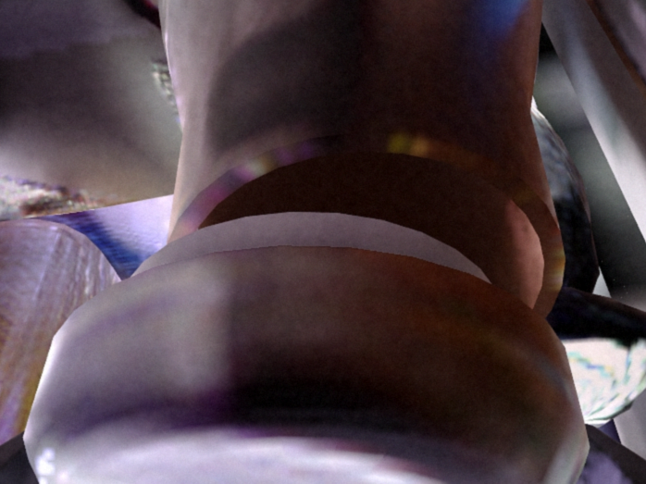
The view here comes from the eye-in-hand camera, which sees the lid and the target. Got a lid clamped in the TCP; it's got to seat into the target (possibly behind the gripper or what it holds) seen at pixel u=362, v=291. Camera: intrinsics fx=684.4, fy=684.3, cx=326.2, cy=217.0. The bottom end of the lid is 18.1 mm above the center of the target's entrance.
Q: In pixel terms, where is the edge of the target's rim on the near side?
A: (365, 150)
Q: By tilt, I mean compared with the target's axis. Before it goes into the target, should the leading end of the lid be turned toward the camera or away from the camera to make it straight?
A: away
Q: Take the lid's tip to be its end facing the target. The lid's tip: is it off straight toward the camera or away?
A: Toward, by 5°.
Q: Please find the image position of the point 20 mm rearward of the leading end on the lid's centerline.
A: (308, 449)
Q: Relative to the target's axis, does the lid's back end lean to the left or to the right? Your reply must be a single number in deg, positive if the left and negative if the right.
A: 0
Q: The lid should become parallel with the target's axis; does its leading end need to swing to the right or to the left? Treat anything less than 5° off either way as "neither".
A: neither
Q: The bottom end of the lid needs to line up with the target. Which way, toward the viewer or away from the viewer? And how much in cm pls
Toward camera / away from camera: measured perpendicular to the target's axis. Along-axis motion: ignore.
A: away, 0.92 cm
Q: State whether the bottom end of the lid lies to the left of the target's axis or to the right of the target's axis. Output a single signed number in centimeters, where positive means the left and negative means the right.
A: 0.98
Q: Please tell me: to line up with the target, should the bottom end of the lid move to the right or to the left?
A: right
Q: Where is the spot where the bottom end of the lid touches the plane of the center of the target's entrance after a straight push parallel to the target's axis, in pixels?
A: (312, 261)
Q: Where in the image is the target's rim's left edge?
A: (184, 294)
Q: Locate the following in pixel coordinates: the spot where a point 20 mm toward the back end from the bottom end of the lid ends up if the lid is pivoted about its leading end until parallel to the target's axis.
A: (308, 444)
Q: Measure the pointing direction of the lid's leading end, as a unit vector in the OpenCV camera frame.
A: [0.00, -0.75, 0.66]
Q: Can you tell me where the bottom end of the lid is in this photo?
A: (311, 337)
